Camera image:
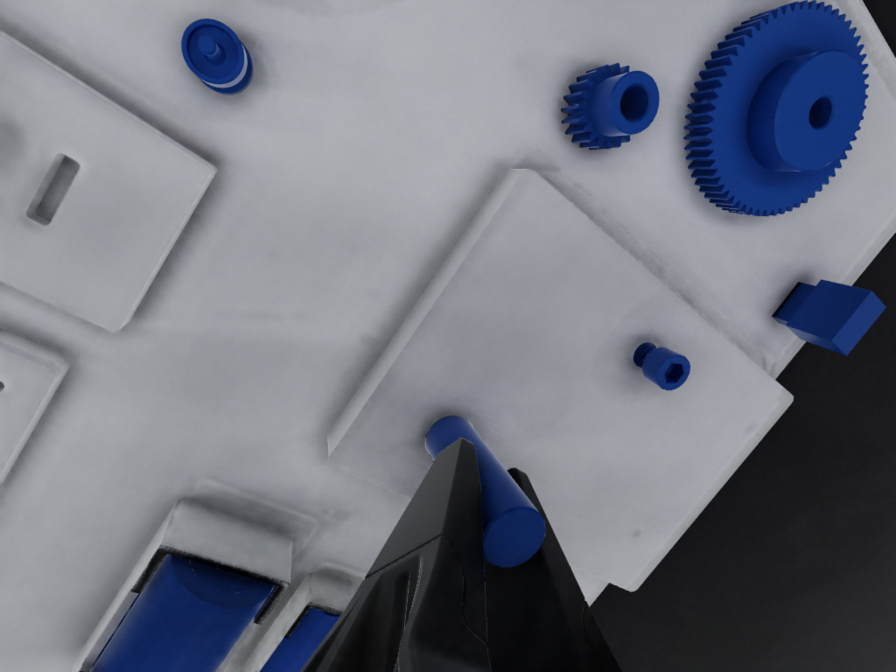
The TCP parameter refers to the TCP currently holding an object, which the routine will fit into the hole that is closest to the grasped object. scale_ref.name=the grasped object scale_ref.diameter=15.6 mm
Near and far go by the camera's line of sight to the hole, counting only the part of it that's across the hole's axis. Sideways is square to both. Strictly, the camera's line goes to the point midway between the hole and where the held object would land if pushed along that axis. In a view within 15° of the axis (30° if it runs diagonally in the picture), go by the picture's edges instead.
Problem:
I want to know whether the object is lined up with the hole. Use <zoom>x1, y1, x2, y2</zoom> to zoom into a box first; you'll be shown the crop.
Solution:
<zoom>350, 350, 570, 570</zoom>
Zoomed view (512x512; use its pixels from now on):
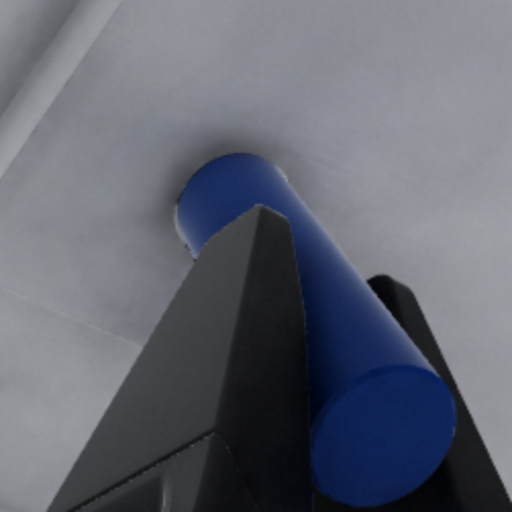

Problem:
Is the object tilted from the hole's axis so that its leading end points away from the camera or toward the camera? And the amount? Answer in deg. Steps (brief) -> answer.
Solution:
If it were straight, the object would be seen about 35° from end-on
It's seen about 32° from end-on
Its tail end leans 35 - 32 = 3° toward the camera, so its leading end points away from the camera
Answer: Away, 3°

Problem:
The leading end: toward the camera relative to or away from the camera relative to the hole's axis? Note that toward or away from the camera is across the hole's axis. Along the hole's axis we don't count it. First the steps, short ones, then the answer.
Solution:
Leading end at [232, 204], hole at [234, 209]
Gap along the axis ≈ 3.3 mm
Pushed straight in, it lands at [225, 192]
Its miss has a component of 19.4 px toward the camera
Scale that way ≈ 6.04 px/mm
Offset = 19.4 / 6.04 = 3.2 mm
Answer: Toward

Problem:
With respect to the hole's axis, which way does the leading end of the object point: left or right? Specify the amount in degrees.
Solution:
Left, 3°

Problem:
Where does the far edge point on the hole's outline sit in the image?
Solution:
[257, 254]

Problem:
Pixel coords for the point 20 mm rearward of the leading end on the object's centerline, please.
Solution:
[281, 281]

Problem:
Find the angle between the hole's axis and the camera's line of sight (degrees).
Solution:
35°

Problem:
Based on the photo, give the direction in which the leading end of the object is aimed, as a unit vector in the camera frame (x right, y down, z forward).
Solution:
[-0.29, -0.26, 0.92]

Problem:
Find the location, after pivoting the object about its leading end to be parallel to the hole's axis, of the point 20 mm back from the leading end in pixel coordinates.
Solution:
[276, 292]
